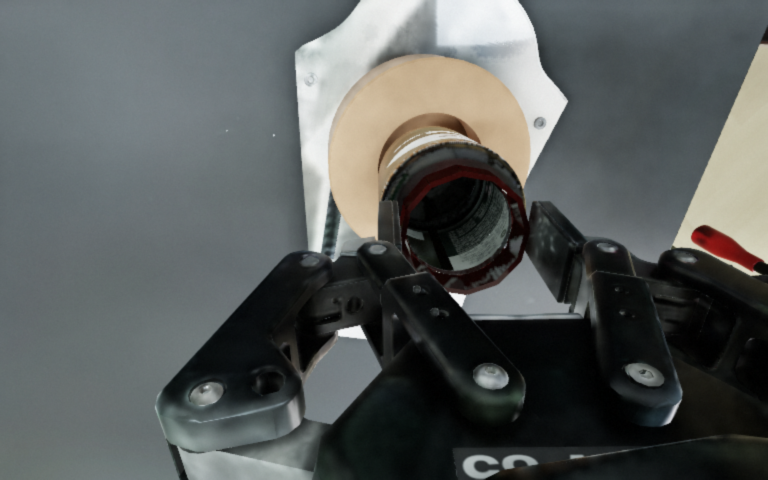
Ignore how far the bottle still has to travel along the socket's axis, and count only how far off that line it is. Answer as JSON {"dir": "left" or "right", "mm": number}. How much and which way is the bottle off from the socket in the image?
{"dir": "left", "mm": 2.5}
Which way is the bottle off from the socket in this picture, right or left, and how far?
Left, 2.5 mm
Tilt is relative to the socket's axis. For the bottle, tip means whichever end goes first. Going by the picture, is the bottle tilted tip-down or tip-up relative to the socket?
tip-down
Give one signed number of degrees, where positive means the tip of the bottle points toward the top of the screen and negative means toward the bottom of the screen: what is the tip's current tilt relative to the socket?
-6
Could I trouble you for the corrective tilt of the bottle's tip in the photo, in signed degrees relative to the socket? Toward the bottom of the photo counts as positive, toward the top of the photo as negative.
-6°
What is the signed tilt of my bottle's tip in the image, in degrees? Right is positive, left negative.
6°
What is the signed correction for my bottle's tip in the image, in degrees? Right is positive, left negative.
-6°
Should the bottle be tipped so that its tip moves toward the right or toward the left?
Its tip should move toward the left.
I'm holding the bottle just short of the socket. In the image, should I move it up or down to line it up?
up
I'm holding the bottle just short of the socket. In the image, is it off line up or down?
down
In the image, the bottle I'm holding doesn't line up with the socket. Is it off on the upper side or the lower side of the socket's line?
lower
